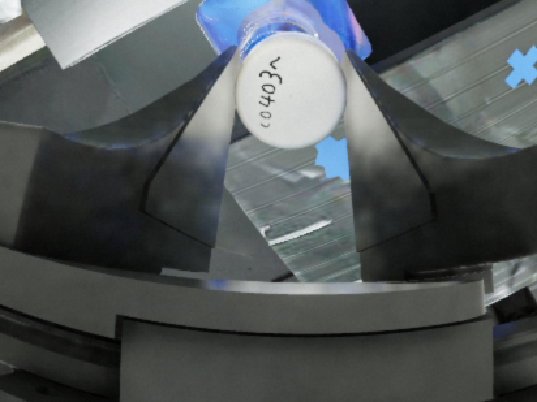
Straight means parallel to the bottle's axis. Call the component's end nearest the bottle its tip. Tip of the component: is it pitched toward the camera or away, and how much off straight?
Away, 13°

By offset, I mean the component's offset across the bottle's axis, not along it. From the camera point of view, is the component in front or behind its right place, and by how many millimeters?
Behind, 3.4 mm

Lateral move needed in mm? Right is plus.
-6.0 mm
